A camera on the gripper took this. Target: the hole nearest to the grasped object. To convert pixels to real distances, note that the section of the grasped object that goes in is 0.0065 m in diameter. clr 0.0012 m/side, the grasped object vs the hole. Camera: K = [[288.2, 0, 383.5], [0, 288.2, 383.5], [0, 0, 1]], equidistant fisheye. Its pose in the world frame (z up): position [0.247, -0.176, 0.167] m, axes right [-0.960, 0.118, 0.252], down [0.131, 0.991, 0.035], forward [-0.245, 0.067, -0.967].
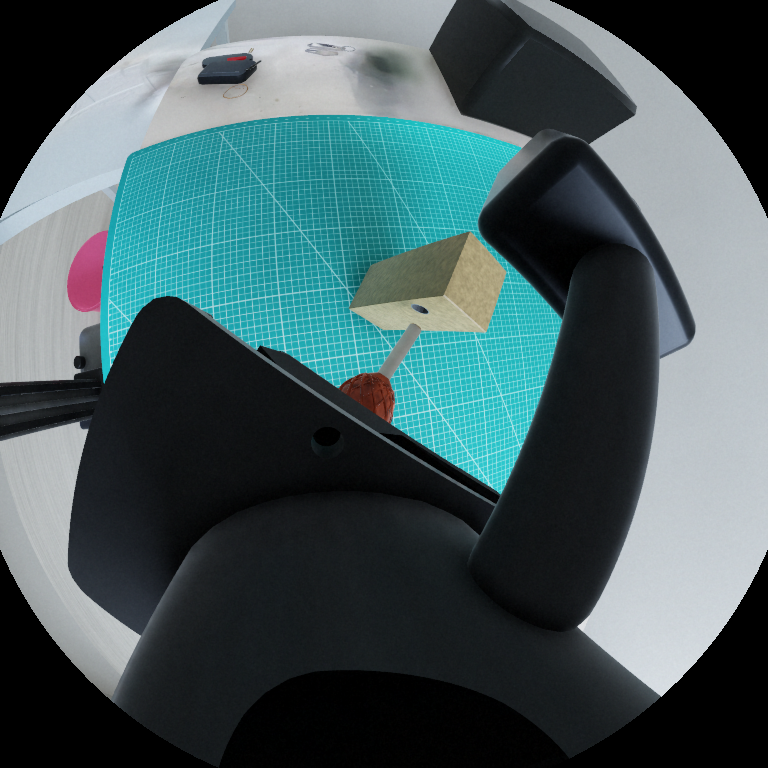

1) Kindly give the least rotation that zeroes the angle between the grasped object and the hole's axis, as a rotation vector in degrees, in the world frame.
[1, 0, 9]

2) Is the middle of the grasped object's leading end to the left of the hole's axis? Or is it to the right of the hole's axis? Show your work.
Leading end at (416, 326), hole at (419, 309)
Gap along the axis ≈ 10.0 mm
Pushed straight in, it lands at (424, 308)
Its miss has a component of 3.7 px to the right
Scale that way ≈ 2.05 px/mm
Offset = 3.7 / 2.05 = 1.8 mm
Final answer: Right

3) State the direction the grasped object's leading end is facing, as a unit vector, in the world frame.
[-0.66, -0.75, 0.01]

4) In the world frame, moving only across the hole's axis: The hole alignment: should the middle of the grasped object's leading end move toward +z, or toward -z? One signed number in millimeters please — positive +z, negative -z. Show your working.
Move to the right ≈ -1.8 mm, along [-0.82, 0.51, 0.26]
Move further from the camera ≈ 3.4 mm, along [-0.22, 0.14, -0.97]
z: -1.8 × 0.26 + 3.4 × -0.97 = -3.8 mm
Final answer: -3.8

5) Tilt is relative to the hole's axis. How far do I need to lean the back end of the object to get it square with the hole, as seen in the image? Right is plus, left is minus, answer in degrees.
9°

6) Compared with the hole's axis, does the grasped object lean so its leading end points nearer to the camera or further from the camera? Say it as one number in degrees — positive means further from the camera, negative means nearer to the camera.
2
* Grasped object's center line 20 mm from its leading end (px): (393, 360)
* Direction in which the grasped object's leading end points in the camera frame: [0.55, -0.83, 0.10]
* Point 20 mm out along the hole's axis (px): (404, 345)
